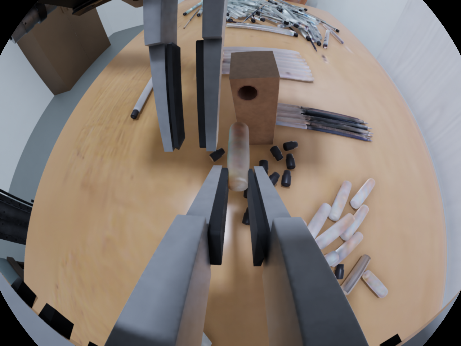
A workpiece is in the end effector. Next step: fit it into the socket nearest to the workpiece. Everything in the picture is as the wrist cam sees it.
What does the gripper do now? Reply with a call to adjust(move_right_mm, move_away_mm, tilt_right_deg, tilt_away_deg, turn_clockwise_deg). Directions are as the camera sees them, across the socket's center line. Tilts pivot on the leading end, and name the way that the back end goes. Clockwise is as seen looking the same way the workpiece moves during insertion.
adjust(5.2, -3.5, 0, 12, 0)
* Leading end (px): [239, 127]
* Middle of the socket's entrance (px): [247, 93]
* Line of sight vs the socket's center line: 41 deg
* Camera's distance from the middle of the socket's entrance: 11.6 cm
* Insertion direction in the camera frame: [0.04, -0.92, 0.40]
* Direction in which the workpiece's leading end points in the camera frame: [0.05, -0.81, 0.58]
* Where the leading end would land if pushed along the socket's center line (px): [239, 97]
